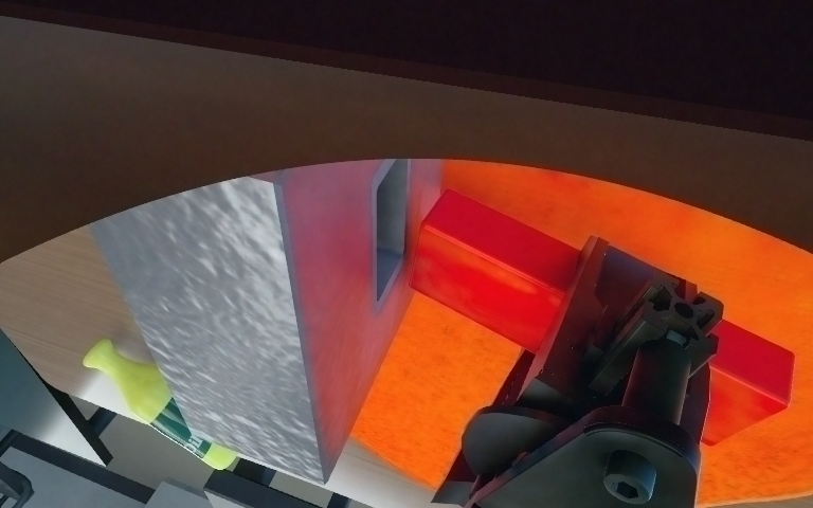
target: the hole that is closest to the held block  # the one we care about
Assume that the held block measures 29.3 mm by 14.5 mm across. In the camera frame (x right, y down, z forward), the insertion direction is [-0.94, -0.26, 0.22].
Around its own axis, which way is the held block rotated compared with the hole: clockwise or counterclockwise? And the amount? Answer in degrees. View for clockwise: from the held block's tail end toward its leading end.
8° counterclockwise

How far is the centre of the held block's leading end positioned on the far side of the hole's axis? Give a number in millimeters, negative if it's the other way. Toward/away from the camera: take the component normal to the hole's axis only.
22

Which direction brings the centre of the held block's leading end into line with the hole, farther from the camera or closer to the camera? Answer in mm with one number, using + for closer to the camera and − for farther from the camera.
22

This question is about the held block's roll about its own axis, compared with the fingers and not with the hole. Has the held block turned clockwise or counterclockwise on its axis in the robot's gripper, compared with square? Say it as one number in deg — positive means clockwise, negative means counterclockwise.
-8

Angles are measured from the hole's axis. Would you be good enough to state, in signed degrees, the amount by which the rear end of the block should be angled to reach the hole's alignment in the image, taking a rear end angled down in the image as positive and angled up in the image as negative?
-12°

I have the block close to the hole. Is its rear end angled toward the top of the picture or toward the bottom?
Bottom
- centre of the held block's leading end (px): [425, 239]
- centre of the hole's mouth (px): [392, 225]
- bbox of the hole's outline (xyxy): [376, 140, 408, 303]
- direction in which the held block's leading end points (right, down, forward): [-0.87, -0.45, 0.20]
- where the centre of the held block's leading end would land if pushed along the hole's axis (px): [411, 235]
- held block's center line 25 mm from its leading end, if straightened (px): [519, 263]
